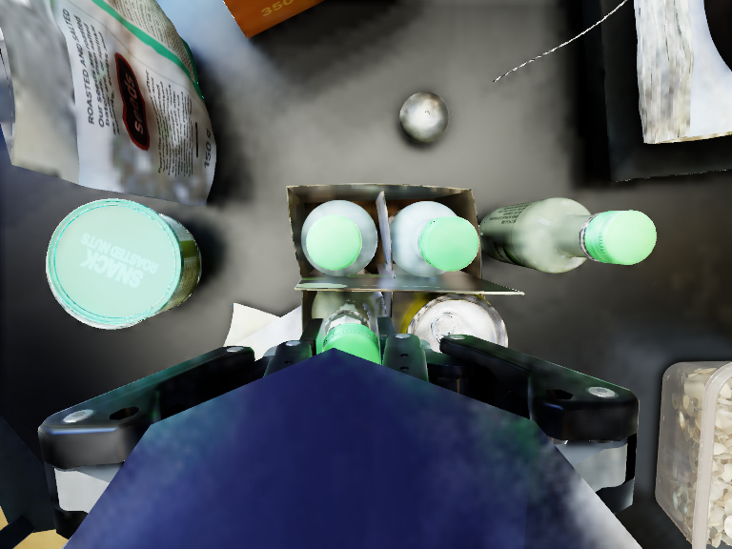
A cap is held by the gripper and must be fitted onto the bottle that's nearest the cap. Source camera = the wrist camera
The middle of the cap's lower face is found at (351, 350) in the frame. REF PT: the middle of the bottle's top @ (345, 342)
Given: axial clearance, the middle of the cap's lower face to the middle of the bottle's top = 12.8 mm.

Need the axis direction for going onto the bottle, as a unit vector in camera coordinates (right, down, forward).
[-0.02, -0.11, 0.99]
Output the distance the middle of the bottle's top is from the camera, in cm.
19.1 cm
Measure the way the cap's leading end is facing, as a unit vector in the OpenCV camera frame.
[-0.03, -0.11, 0.99]
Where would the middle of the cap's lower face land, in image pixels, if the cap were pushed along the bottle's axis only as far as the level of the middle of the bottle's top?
(352, 342)
